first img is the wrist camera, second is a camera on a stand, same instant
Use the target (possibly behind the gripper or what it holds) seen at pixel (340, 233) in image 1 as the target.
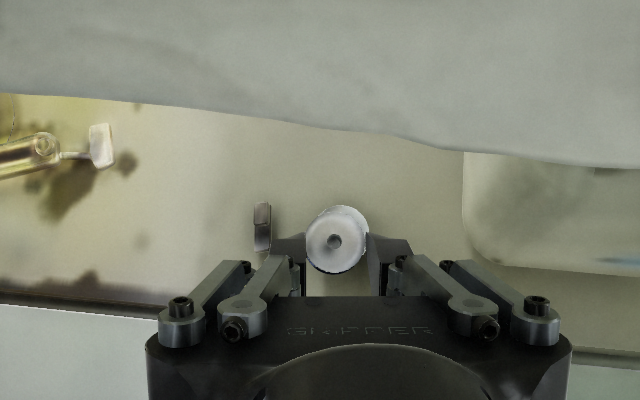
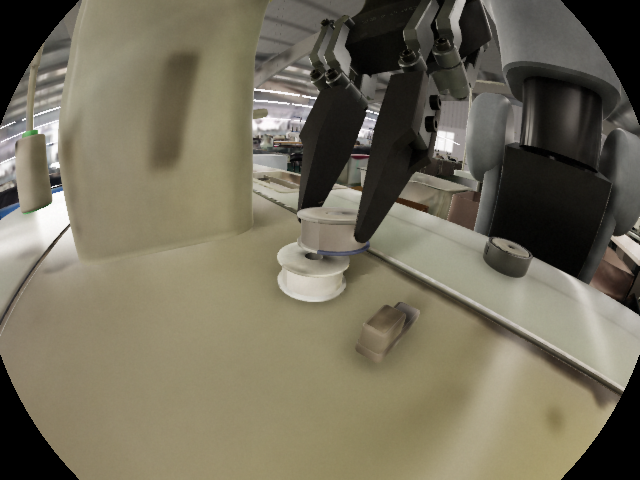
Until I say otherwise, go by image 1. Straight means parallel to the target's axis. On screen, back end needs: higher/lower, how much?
Higher, 2°

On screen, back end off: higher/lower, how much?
Lower, 2°

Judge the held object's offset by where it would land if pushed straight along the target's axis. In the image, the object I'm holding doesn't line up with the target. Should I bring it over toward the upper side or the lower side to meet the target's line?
upper

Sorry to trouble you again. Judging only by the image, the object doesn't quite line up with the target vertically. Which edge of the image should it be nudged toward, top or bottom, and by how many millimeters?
Top, 6.3 mm

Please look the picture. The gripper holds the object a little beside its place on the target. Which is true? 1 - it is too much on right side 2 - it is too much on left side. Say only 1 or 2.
2

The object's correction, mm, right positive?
2.9 mm

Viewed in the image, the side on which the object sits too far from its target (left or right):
Left

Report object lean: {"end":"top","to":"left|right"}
{"end":"top","to":"right"}

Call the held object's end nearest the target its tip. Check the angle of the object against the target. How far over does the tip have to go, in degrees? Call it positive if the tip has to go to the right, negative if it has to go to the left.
+6°
